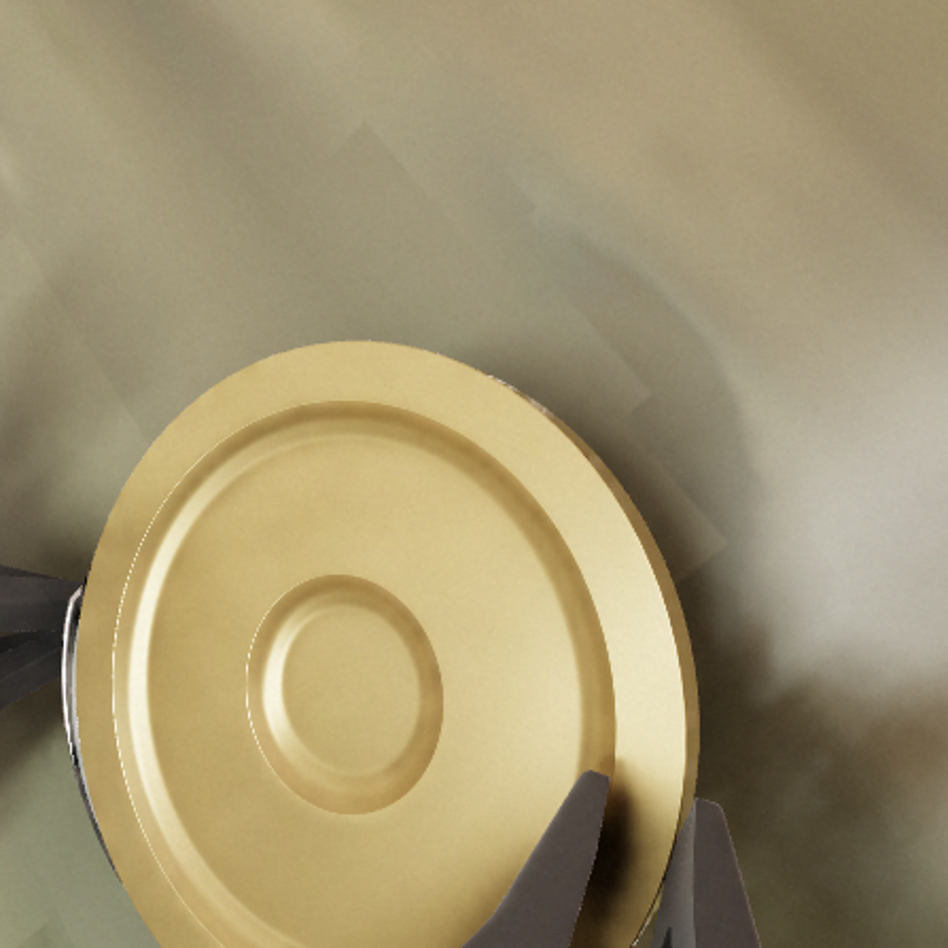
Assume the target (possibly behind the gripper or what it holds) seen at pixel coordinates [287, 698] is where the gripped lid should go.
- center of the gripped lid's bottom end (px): [358, 687]
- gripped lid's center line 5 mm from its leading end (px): [341, 692]
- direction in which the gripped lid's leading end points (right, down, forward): [0.50, 0.07, 0.86]

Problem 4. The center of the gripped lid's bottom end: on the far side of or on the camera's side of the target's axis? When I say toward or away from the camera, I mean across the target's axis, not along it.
camera's side

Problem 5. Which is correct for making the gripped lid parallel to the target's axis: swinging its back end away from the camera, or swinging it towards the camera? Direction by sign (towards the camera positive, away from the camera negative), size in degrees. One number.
4

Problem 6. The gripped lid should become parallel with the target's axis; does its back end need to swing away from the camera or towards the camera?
towards
